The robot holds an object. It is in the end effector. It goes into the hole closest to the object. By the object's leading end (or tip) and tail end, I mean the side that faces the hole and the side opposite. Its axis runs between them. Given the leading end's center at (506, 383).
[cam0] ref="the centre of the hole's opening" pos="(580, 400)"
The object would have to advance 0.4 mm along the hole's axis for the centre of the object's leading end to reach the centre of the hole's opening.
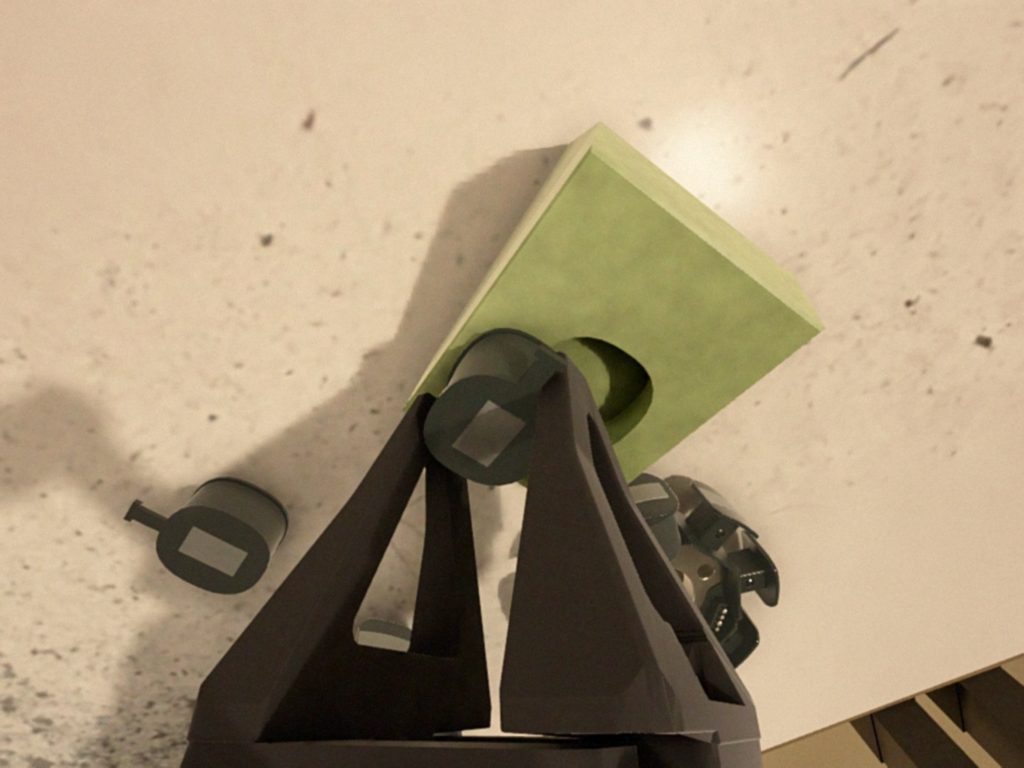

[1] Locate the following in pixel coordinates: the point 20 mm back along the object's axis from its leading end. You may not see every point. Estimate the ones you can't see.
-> (488, 434)
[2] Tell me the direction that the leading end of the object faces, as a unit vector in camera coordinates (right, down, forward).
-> [0.21, -0.58, 0.79]
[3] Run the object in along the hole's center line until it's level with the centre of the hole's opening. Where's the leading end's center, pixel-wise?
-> (507, 382)
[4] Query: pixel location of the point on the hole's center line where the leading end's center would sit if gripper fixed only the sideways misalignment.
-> (579, 401)
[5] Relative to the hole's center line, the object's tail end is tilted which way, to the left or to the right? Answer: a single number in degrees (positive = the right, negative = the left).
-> -1
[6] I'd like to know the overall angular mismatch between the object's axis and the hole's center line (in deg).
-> 2 deg
